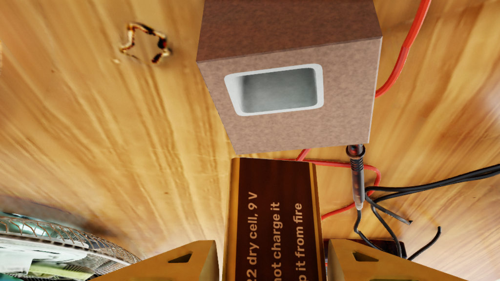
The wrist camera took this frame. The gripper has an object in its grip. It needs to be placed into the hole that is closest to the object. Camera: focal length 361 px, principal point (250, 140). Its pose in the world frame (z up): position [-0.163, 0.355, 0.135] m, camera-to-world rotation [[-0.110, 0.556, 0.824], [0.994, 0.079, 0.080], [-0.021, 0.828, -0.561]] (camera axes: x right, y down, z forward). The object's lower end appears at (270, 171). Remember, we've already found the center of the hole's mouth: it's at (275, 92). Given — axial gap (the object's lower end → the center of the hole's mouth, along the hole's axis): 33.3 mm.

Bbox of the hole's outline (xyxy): [229, 66, 318, 113]
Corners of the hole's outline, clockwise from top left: (229, 77), (315, 66), (318, 105), (242, 113)
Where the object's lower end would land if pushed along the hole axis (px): (269, 87)

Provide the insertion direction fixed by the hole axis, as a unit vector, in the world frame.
[0.00, 0.00, -1.00]

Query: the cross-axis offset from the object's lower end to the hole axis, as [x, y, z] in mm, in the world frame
[2.2, 2.7, 0.0]

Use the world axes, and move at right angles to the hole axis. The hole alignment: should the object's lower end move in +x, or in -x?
+x

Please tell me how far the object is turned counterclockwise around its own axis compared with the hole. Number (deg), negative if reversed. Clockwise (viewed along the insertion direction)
-17

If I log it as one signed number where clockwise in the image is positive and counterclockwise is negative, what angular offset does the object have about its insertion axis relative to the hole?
17°

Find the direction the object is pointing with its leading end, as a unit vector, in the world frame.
[-0.01, 0.00, -1.00]

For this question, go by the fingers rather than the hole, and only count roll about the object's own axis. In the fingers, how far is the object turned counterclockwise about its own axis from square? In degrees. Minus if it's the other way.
-10

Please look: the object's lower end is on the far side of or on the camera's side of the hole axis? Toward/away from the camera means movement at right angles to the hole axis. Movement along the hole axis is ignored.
Camera's side

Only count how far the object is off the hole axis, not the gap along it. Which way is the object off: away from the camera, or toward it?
toward

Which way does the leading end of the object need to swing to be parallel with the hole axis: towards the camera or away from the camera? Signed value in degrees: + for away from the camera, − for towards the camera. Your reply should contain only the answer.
+1
